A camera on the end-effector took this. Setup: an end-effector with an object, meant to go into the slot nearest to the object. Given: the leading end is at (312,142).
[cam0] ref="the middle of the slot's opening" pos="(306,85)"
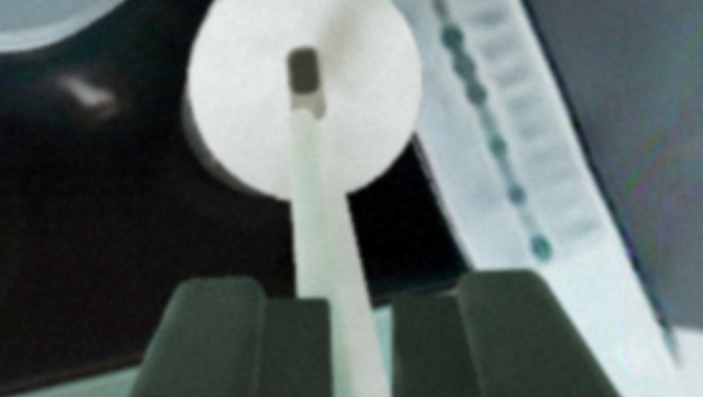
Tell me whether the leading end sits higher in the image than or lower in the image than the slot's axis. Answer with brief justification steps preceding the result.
Leading end at (312,142), slot at (306,85)
Gap along the axis ≈ 24.3 mm
Pushed straight in, it lands at (307,112)
Its miss has a component of 27.4 px down in the image
Scale that way ≈ 8.1 px/mm
Offset = 27.4 / 8.1 = 3.4 mm
So: Lower
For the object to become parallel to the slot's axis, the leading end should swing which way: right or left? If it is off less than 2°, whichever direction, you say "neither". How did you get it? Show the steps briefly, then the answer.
Leading end at (312,142)
50 mm back along its center line: (328,251)
If it were straight, that would be at (328,238)
The difference has a component of 0.1 px left
At about 12.46 px/mm, that's 0.1 / 12.46 = 0.0 mm
Its back end leans asin(0.0 / 50) = 0° that way
So: neither
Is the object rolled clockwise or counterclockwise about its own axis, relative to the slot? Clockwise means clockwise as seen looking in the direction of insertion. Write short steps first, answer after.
Across its leading end, its midline runs from (301,148) to (324,135)
Matched to the slot, that would run from (299,143) to (326,140)
So it's rolled about 24° counterclockwise
So: Counterclockwise
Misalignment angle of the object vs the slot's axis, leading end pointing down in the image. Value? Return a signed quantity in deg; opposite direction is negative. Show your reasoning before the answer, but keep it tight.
Leading end at (312,142)
50 mm back along its center line: (328,251)
If it were straight, that would be at (328,238)
The difference has a component of 12.8 px down in the image
At about 12.26 px/mm, that's 12.8 / 12.26 = 1.0 mm
Its back end leans asin(1.0 / 50) = 1° that way, so its leading end points up in the image
So: -1
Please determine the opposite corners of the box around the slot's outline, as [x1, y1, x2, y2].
[286, 46, 325, 123]
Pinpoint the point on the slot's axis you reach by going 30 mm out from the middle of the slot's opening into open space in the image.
(312,118)
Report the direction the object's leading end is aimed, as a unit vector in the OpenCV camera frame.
[-0.03, -0.35, 0.93]
